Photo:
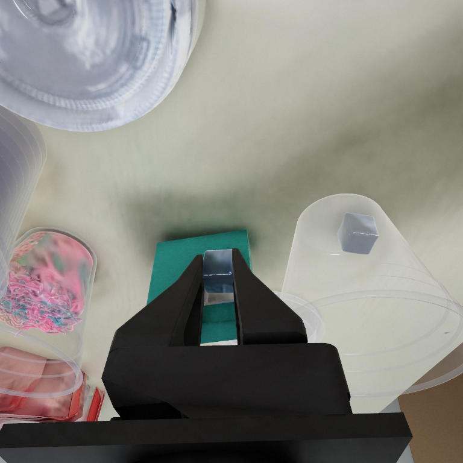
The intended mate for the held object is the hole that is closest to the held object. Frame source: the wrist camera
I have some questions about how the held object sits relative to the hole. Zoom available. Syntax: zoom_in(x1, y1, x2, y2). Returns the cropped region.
zoom_in(170, 230, 270, 330)
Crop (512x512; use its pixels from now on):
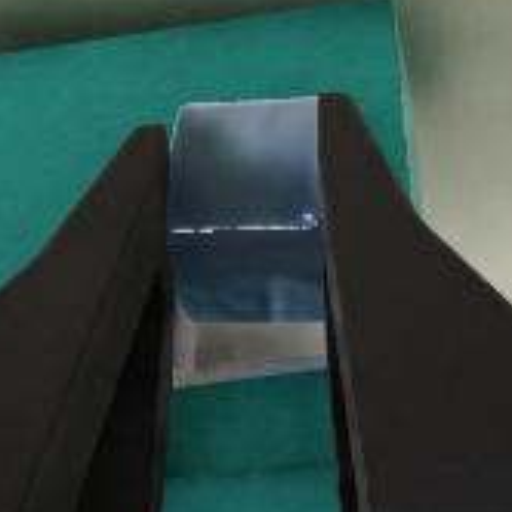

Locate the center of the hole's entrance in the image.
[263, 284]

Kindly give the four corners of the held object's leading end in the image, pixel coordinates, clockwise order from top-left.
[203, 193], [363, 189], [352, 328], [182, 330]

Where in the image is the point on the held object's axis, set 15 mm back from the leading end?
[249, 177]

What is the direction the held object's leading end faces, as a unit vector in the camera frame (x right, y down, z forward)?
[0.16, 0.65, 0.74]

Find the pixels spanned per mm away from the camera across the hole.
7.0

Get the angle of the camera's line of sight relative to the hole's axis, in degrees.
39 degrees

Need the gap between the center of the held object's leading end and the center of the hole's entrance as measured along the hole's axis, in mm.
6.2 mm

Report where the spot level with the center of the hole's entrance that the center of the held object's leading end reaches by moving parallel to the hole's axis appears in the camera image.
[285, 293]

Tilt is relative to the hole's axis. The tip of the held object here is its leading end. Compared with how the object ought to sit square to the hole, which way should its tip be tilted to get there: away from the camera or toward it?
Toward it

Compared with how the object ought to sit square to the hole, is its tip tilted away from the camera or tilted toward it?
Away from the camera

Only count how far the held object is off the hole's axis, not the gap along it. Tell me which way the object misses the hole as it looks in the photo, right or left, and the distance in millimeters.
Right, 2.1 millimeters

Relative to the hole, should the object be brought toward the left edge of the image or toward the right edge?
It should be brought toward the left edge.

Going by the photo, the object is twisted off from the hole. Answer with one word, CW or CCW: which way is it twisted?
CW

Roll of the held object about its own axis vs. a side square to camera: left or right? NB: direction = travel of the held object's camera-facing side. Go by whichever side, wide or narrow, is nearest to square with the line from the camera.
Left

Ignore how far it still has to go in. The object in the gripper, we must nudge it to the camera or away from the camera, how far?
Away from the camera, 2.0 mm.

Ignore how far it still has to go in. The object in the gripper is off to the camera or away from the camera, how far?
To the camera, 2.0 mm.

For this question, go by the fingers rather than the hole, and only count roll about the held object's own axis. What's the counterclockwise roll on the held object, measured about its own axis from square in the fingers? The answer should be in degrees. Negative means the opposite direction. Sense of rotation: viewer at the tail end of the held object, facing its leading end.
-6
